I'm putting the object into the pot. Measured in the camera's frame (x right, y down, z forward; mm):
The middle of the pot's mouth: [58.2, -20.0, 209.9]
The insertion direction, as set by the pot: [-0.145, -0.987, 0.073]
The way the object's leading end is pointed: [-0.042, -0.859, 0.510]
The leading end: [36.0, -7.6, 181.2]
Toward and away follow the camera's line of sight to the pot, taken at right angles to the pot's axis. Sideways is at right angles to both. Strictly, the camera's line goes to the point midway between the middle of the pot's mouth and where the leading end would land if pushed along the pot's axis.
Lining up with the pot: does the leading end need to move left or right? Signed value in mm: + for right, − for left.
16.3
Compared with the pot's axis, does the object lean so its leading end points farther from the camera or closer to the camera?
farther
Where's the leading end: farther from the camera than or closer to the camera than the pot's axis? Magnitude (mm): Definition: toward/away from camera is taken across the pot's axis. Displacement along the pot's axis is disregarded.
closer, 32.9 mm
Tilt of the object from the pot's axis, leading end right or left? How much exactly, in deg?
left, 2 degrees
